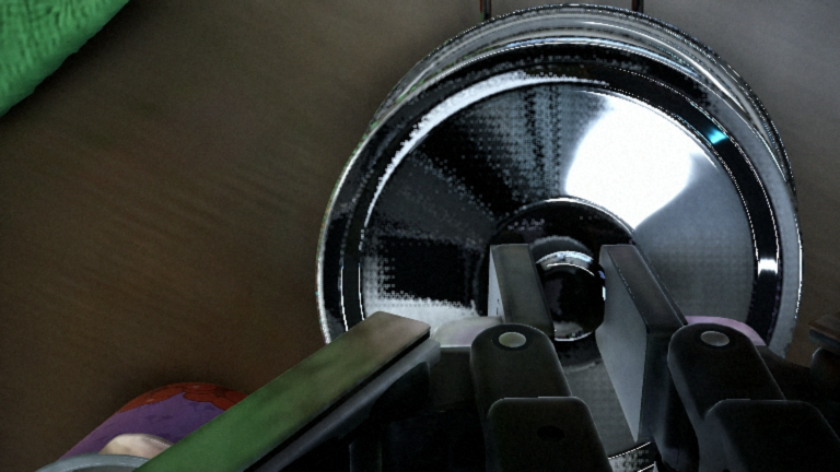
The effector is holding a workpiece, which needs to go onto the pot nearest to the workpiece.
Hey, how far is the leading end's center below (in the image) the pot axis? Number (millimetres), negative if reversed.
7.9
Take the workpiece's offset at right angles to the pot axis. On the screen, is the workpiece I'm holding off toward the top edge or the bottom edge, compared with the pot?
bottom
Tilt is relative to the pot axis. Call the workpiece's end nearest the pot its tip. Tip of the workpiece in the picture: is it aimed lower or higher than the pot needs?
higher
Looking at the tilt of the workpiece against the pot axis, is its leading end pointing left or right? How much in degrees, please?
left, 2 degrees
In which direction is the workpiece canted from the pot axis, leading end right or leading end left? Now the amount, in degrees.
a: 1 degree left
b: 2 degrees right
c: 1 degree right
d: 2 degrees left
d
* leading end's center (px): (557, 282)
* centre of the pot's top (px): (567, 235)
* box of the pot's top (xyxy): [341, 2, 798, 454]
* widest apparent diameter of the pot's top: 460 px
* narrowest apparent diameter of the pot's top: 448 px
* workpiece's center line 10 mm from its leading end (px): (565, 295)
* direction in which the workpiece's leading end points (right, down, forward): [0.00, -0.20, 0.98]
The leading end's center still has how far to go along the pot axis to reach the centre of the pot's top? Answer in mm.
Can't tell exactly from nearly end-on: about 9 to 30 mm. A look from the side would settle it.
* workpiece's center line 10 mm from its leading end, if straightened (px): (563, 291)
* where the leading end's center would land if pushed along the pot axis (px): (550, 271)
